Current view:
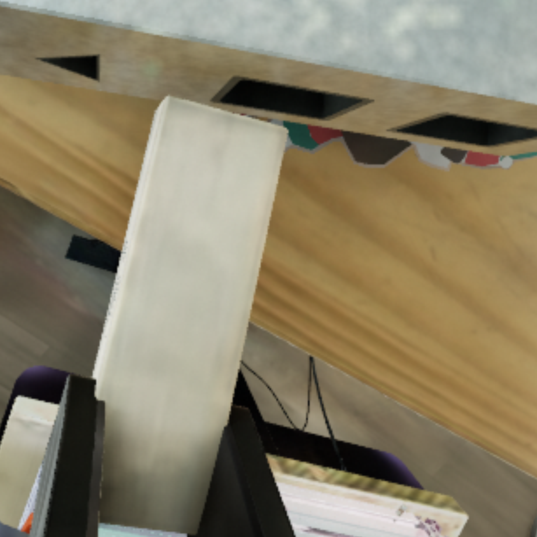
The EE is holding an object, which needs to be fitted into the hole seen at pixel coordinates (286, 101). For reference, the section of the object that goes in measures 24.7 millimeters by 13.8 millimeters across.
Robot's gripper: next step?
Swing the object's rear end 7 deg right, pivoting on its leading end. Shift the object 13.7 mm right and 10.1 mm to the far side. Then push it straight in.
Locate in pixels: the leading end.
x=218, y=117
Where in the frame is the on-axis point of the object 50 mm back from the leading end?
x=163, y=365
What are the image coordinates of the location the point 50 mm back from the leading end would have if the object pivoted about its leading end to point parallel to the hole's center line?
x=191, y=374
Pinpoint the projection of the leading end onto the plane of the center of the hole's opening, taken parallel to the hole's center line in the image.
x=222, y=81
